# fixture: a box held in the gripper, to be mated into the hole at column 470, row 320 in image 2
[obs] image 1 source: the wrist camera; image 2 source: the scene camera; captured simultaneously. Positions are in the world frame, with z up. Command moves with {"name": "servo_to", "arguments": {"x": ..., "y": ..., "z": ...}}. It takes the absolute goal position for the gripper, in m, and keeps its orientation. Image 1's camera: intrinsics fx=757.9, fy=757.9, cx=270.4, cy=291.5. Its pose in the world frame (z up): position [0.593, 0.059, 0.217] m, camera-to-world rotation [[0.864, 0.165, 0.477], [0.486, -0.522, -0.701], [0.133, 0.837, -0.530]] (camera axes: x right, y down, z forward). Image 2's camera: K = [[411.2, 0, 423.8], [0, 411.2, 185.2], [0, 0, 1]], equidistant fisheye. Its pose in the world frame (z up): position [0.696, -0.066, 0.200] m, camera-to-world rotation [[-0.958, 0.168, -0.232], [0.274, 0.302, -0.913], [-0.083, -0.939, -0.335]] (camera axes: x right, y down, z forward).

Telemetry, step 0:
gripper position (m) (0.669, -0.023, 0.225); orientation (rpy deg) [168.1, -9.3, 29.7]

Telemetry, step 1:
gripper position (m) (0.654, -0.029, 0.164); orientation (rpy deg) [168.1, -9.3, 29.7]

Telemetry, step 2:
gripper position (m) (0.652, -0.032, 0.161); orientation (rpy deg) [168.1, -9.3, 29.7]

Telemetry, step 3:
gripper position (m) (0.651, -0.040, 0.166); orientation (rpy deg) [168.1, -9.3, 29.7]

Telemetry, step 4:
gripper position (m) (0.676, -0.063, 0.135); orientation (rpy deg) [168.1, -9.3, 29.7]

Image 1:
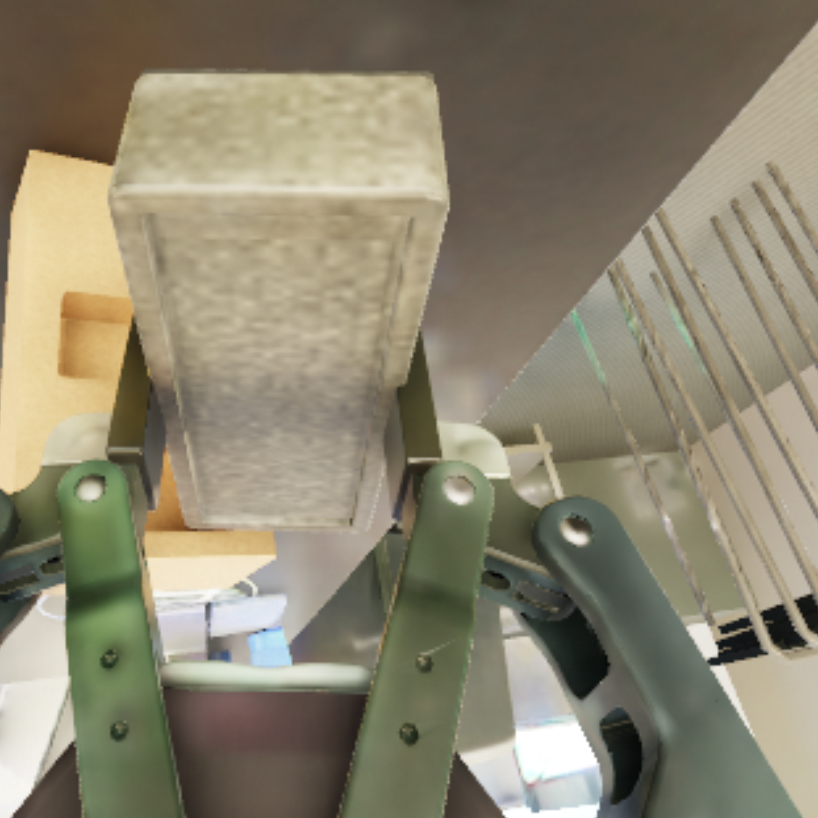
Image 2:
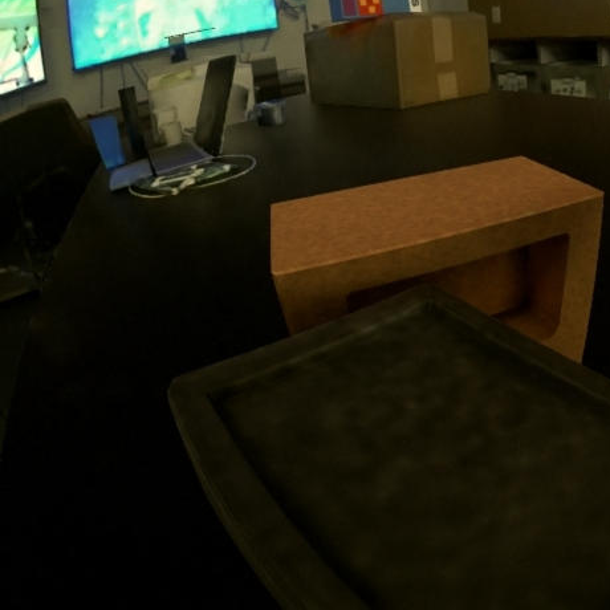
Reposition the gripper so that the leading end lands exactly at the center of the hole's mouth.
{"name": "servo_to", "arguments": {"x": 0.644, "y": -0.078, "z": 0.130}}

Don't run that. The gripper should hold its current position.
{"name": "servo_to", "arguments": {"x": 0.676, "y": -0.063, "z": 0.135}}

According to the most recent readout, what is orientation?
[168.1, -9.3, 29.7]
